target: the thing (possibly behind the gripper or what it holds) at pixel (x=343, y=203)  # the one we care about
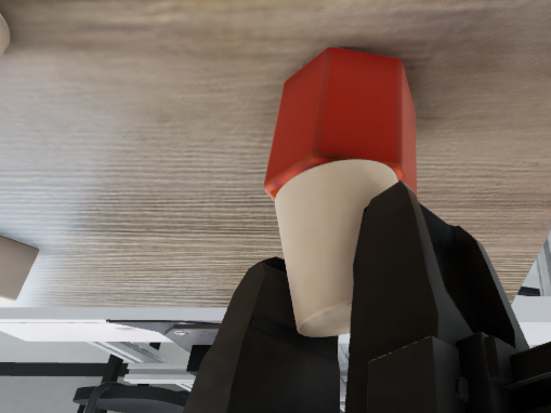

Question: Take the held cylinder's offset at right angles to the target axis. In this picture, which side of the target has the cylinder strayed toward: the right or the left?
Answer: It has strayed toward the left.

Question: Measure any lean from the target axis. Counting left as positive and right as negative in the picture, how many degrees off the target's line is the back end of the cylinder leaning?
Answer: -16°

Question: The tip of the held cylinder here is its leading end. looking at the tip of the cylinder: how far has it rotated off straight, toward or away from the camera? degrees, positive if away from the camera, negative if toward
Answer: -4°

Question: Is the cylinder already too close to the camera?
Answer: Yes
